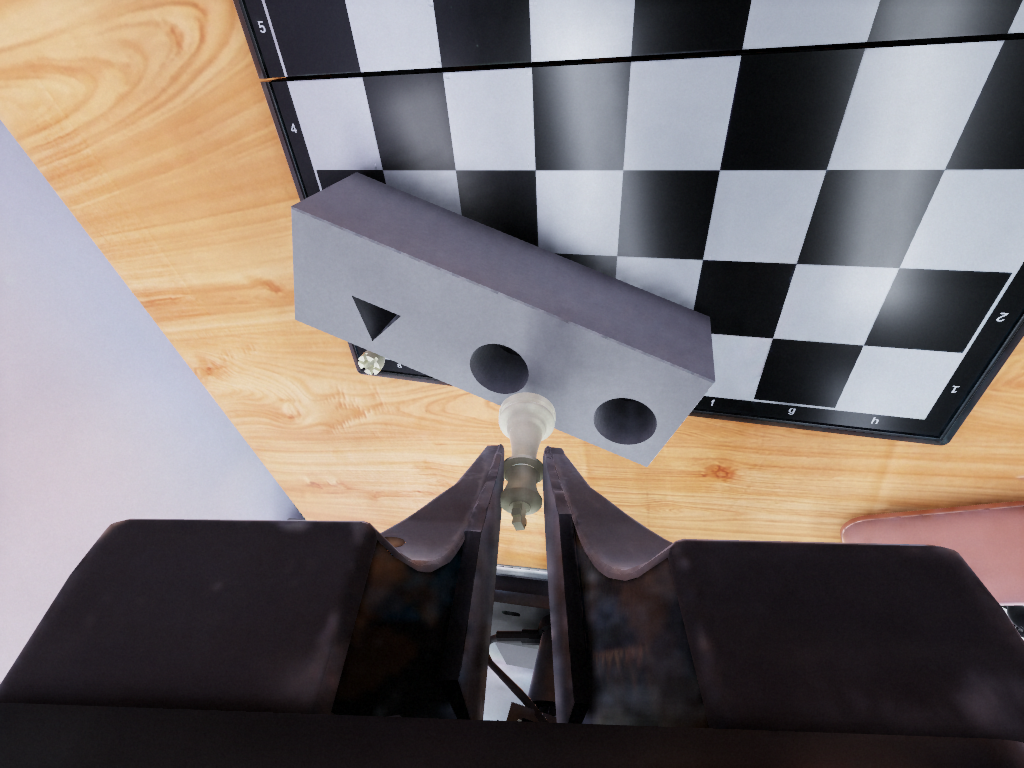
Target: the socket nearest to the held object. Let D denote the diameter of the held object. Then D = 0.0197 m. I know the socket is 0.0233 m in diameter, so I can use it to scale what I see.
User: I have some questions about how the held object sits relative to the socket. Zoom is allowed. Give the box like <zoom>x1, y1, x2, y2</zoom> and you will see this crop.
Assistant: <zoom>380, 300, 660, 580</zoom>
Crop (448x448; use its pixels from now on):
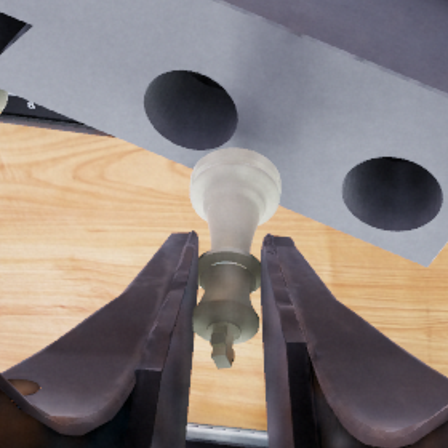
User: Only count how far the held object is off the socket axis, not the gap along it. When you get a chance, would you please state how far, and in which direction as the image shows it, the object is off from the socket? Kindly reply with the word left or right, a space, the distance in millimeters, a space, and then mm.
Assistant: right 15.9 mm
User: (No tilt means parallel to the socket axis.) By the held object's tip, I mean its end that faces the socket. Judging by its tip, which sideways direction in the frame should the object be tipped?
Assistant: Right
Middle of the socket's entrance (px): (190, 111)
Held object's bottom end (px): (235, 181)
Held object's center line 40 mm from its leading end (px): (223, 334)
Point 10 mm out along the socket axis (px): (177, 137)
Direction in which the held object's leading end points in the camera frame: [0.08, -0.63, 0.77]
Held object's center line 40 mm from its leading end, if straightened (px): (180, 326)
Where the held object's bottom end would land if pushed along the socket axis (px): (254, 132)
